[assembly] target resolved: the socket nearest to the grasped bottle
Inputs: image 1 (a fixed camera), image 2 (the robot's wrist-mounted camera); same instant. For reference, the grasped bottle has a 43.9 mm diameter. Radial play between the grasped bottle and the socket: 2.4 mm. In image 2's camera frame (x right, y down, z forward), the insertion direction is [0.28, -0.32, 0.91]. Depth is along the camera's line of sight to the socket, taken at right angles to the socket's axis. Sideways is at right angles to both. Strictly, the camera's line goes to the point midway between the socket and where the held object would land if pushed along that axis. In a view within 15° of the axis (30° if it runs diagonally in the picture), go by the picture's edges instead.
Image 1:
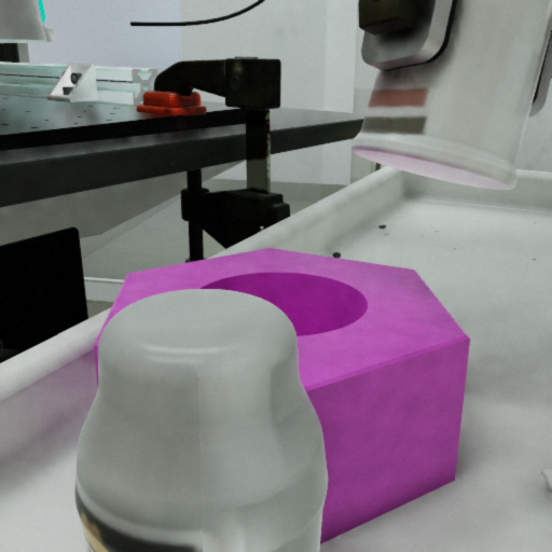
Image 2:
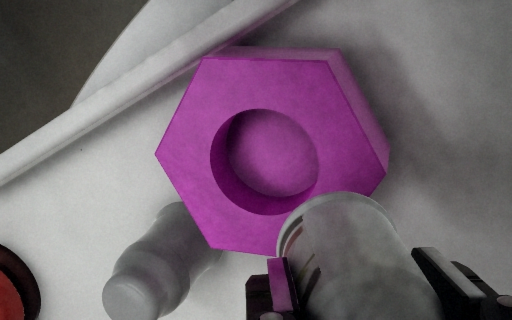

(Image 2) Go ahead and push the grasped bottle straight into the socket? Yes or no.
No. Swing the grasped bottle's back end 15.6 degrees to the left and 10.0 degrees further from the camera, pivoting on its leading end. Shift the grasped bottle 41 mm to the left. Then guide it straight in.
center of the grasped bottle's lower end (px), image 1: [430, 170]
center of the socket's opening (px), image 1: [278, 300]
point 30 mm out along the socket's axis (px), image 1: [279, 192]
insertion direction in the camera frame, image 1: [-0.01, 0.95, 0.32]
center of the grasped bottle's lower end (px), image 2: [336, 247]
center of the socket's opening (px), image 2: [262, 163]
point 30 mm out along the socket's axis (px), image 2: [241, 189]
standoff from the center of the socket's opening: 35 mm
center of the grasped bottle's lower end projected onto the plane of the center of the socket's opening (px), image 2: [347, 208]
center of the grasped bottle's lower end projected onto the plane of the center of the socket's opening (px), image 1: [420, 293]
